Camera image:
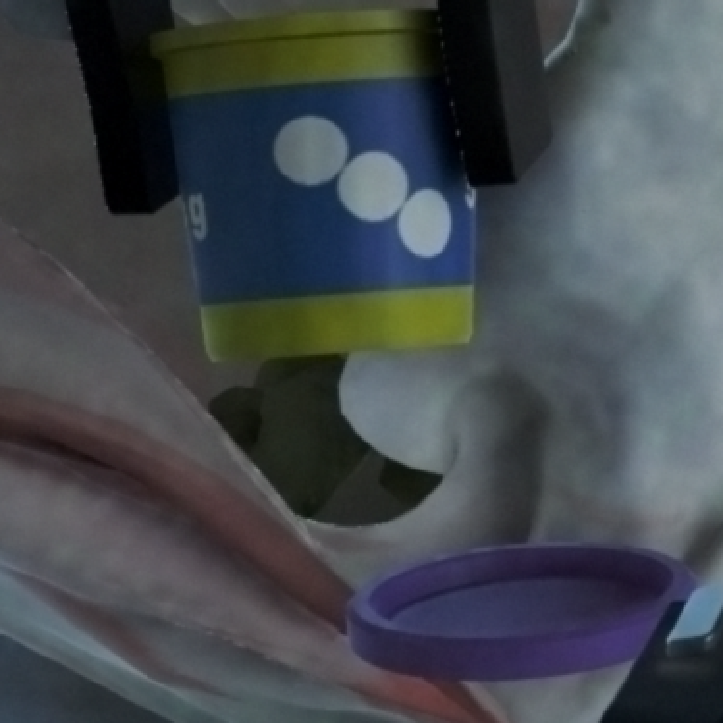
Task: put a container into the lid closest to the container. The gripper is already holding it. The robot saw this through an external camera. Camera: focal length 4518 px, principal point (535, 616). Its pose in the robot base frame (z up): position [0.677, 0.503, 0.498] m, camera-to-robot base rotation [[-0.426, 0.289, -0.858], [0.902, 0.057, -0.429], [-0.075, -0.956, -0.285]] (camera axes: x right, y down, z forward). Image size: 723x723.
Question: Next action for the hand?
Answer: Swing the container's tail end 13° toward the camera, pivoting on its bottom. Move the container 23.1 mm right and 1.0 mm away from the camera. Then slide it straight in.

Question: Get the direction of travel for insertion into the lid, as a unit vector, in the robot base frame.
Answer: [0.00, 0.00, -1.00]

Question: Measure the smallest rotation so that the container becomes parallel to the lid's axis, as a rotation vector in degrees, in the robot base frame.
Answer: [-6, 12, 0]

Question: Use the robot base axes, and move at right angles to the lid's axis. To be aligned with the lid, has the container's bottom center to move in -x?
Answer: Yes

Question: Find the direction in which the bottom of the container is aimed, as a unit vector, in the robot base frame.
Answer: [0.20, 0.10, -0.97]
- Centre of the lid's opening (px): (520, 588)
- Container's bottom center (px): (340, 352)
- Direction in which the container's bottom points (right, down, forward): [0.07, 1.00, 0.06]
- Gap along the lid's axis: 37.6 mm
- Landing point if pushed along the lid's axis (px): (363, 603)
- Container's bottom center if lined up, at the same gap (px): (501, 337)
